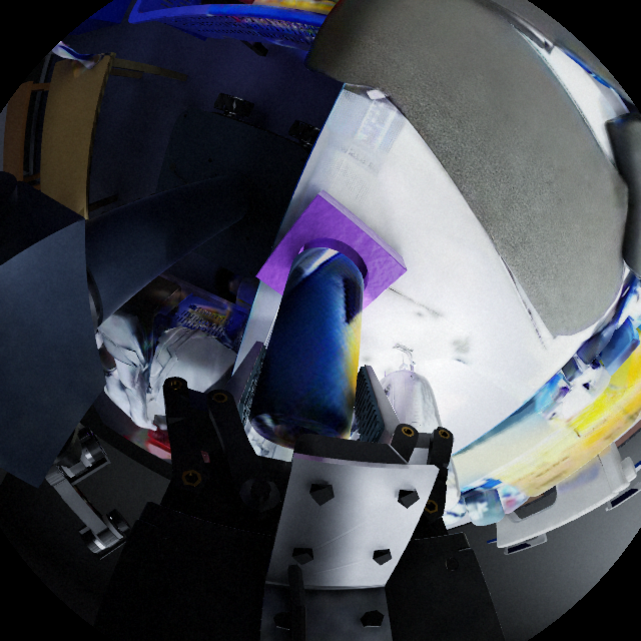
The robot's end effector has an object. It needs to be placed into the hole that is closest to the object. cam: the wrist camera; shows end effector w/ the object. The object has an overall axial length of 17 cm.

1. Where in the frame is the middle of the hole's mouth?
[333, 270]
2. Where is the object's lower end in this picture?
[328, 277]
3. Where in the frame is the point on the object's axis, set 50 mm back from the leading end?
[324, 306]
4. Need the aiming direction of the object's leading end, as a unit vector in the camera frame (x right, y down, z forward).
[0.08, -0.63, 0.77]
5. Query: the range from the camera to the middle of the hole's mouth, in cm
27.6 cm
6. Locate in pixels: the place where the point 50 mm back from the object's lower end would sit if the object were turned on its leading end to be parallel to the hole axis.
[321, 302]
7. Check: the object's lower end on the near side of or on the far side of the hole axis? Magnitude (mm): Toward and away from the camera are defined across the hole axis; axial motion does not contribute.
Far side, 4.2 mm
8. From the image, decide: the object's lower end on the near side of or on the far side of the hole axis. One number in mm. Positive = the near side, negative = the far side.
-4.2
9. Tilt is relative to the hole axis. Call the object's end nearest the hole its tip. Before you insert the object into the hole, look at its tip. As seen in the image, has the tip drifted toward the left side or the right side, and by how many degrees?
The left side, 4 degrees
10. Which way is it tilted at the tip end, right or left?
left
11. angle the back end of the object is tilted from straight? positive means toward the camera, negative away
-4°
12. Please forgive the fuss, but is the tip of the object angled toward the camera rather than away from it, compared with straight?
Yes
